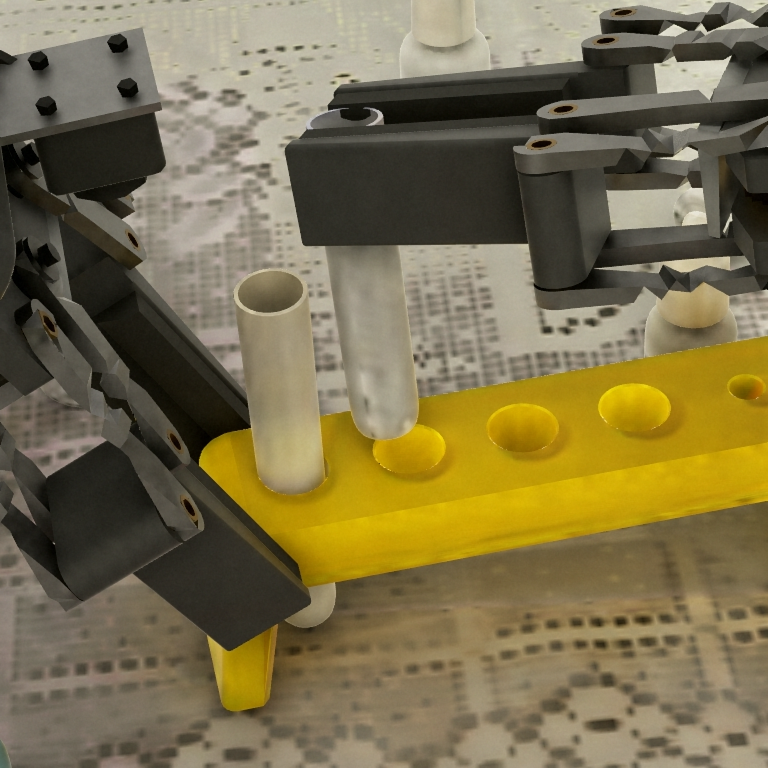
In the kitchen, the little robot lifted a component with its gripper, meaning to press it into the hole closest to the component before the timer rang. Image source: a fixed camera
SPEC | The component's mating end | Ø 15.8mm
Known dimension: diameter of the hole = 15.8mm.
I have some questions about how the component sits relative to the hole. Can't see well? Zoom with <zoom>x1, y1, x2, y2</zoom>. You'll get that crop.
<zoom>200, 200, 520, 520</zoom>
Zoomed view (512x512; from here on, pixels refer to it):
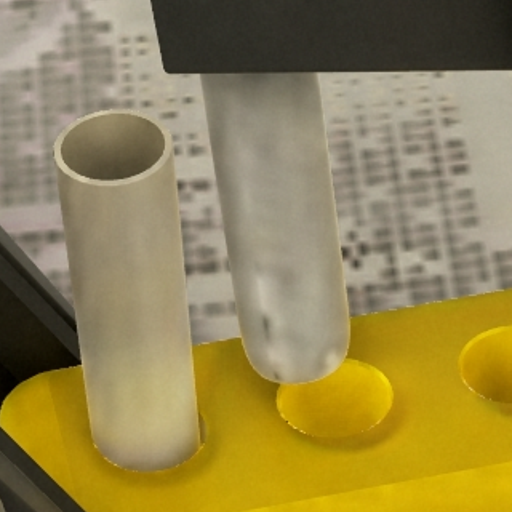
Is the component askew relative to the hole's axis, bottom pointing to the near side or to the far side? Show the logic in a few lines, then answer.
If it were straight, the component would be seen about 48° from end-on
It's seen about 64° from end-on
Its top leans 64 - 48 = 16° to the far side, so its bottom points to the near side
Final answer: near side
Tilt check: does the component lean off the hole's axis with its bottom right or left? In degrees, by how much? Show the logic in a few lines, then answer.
Bottom at (300, 369)
30 mm back along its center line: (274, 179)
If it were straight, that would be at (290, 210)
The difference has a component of 15.1 px left
At about 7.14 px/mm, that's 15.1 / 7.14 = 2.1 mm
Its top leans asin(2.1 / 30) = 4° that way, so its bottom points right
Final answer: right, 4°
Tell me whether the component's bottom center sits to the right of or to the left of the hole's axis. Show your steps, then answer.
Bottom at (300, 369), hole at (334, 397)
Gap along the axis ≈ 5.1 mm
Pushed straight in, it lands at (302, 394)
Its miss has a component of 31.9 px left
Scale that way ≈ 6.89 px/mm
Offset = 31.9 / 6.89 = 4.6 mm
Final answer: left
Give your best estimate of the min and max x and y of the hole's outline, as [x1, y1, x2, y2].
[280, 360, 389, 434]
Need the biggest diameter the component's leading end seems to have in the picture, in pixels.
91 px
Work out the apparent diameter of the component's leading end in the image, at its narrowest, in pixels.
40 px
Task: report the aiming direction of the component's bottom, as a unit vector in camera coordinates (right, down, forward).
[0.13, 0.90, 0.42]
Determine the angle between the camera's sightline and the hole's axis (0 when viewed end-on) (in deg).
47°
